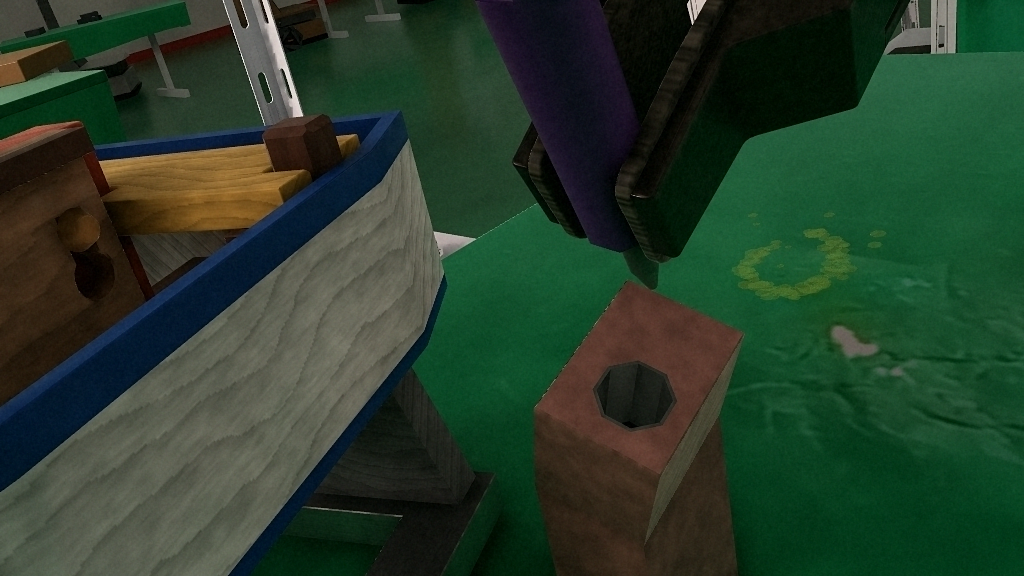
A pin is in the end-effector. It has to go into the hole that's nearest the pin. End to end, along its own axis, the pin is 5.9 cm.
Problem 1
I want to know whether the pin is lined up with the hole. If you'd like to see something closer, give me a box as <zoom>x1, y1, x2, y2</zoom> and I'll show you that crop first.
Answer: <zoom>520, 60, 980, 520</zoom>
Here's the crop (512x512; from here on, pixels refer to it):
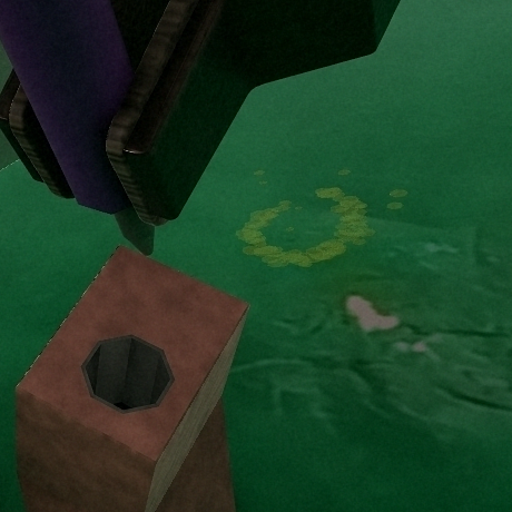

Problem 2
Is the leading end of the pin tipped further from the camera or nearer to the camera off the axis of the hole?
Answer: Further

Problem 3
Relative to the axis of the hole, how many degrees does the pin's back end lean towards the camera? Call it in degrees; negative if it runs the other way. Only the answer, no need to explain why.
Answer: 9

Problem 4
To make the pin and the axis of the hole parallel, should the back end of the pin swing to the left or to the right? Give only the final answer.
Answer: Right

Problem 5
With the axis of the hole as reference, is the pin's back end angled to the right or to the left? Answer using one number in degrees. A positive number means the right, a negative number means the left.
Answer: -17
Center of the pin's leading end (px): (147, 250)
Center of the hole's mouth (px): (127, 373)
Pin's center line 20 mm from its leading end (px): (111, 161)
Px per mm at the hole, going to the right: 6.4
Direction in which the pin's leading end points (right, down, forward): [0.34, 0.52, 0.78]
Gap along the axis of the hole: 31.5 mm
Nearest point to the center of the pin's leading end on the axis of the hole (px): (147, 248)
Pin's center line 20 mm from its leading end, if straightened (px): (164, 143)
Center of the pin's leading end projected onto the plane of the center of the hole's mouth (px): (127, 375)
